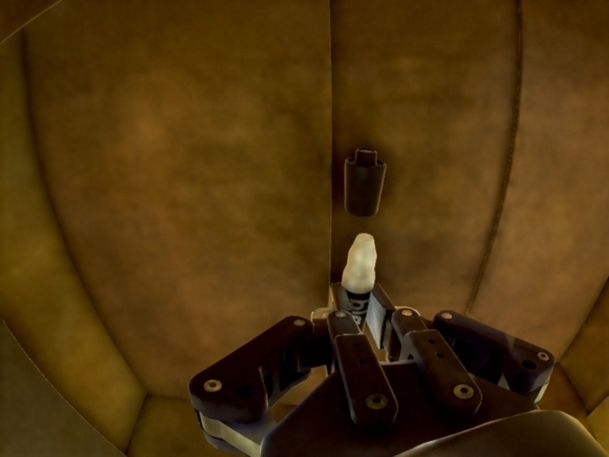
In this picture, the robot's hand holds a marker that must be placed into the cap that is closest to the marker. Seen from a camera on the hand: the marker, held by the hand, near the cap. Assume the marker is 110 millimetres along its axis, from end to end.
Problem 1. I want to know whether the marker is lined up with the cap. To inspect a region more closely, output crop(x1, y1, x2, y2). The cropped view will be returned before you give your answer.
crop(300, 180, 460, 340)
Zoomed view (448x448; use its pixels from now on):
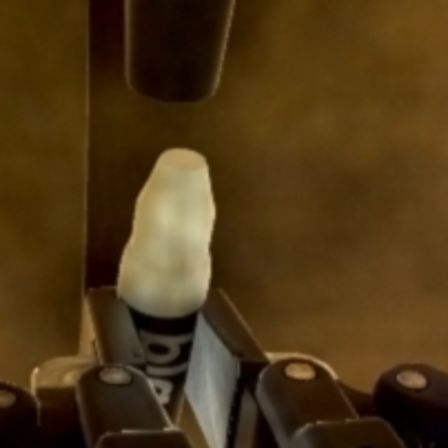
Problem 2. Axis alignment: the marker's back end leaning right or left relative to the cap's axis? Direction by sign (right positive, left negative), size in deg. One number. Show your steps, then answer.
Leading end at [183, 159]
30 mm back along its center line: [160, 295]
If it were straight, that would be at [164, 294]
The difference has a component of 3.0 px left
At about 5.14 px/mm, that's 3.0 / 5.14 = 0.6 mm
Its back end leans asin(0.6 / 30) = 1° that way, so its leading end points right
Answer: -1
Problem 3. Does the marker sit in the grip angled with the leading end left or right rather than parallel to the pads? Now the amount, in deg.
0°
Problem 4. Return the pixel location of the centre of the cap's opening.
[171, 82]
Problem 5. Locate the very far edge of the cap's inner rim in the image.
[173, 65]
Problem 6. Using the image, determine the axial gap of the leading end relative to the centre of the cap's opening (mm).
15.0 mm
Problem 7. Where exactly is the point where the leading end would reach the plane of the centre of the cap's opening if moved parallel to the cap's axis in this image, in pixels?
[193, 81]
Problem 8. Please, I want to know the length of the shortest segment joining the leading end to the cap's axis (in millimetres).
3.9 mm
